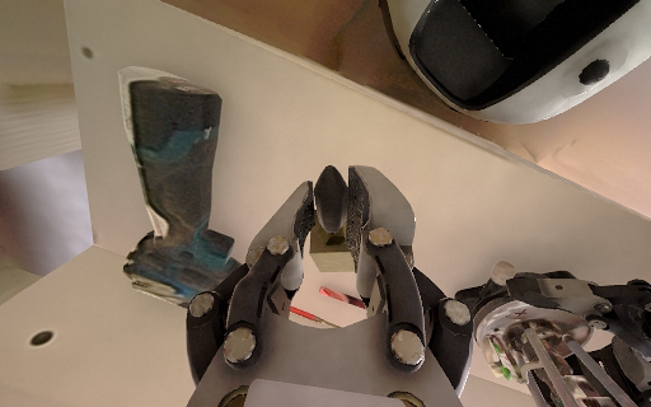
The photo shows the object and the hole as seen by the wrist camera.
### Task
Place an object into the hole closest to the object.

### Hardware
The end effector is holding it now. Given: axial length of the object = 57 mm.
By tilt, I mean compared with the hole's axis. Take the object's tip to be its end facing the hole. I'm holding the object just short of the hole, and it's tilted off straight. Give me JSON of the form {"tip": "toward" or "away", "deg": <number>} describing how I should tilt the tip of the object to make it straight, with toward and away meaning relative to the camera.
{"tip": "away", "deg": 8}
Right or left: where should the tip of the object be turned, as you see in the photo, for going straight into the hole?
right
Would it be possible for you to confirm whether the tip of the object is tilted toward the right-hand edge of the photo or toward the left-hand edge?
It is tilted toward the left-hand edge.
